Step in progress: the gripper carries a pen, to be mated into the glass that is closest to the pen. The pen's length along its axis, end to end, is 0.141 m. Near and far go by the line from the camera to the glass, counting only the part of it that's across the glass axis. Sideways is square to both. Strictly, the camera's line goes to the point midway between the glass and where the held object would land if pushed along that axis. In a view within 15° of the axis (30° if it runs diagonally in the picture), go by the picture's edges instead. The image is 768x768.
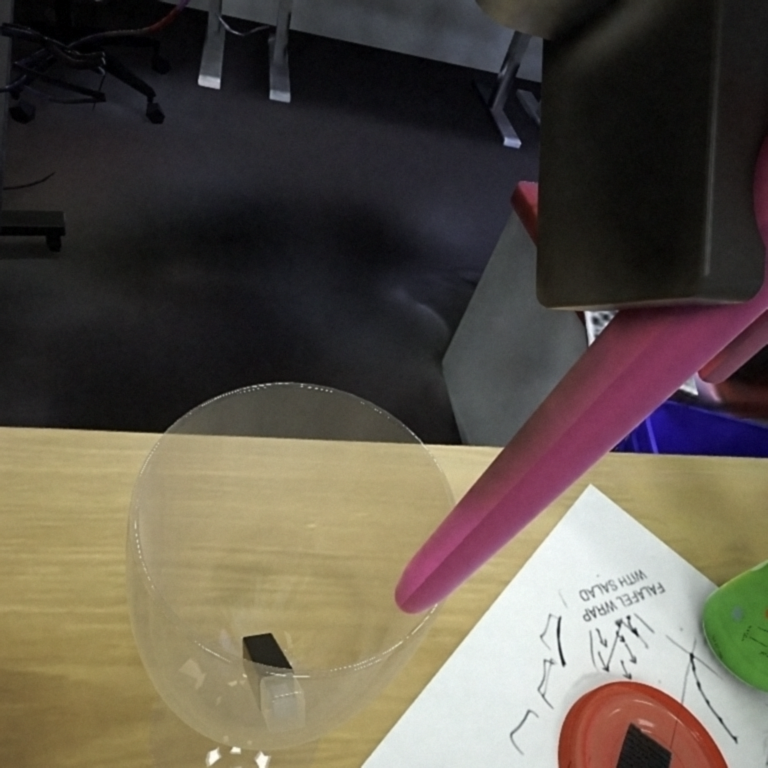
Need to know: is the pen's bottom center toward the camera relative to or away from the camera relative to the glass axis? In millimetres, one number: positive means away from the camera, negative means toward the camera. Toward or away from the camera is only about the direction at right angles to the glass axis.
-14

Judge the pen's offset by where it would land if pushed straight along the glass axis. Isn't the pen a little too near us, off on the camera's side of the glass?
Yes

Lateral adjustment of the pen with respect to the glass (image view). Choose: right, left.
Left

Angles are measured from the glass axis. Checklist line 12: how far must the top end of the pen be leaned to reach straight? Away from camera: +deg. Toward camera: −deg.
4.2°

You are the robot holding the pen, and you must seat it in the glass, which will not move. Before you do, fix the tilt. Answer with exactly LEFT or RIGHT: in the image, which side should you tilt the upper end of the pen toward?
LEFT

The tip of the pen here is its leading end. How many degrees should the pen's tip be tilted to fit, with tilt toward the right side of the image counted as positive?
2.9°

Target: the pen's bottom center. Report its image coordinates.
(403, 606)

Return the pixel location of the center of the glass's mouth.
(306, 504)

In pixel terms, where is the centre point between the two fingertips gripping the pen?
(700, 302)

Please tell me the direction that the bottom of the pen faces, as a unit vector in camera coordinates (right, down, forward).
[-0.27, 0.59, 0.76]

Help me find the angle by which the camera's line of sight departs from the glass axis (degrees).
31.9°

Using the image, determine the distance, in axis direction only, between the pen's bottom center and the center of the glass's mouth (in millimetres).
3 mm

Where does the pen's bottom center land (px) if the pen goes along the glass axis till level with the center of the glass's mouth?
(399, 611)

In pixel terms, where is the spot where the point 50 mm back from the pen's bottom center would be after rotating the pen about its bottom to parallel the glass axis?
(491, 479)

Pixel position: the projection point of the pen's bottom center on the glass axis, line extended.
(308, 498)
